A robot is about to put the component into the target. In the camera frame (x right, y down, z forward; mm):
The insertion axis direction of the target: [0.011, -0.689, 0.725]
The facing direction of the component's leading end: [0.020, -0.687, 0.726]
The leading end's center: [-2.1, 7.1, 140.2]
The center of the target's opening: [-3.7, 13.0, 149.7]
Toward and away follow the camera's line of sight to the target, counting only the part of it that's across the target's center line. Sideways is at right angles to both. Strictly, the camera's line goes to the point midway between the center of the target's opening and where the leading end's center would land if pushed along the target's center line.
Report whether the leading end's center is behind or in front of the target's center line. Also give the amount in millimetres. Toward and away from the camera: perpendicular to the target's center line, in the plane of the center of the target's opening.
11 mm in front

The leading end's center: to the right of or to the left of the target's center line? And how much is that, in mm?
1 mm right

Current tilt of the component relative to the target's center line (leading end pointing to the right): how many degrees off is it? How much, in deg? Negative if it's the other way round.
0.6

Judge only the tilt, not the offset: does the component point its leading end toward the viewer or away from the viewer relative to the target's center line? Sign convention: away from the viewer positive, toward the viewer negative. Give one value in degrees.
0.1
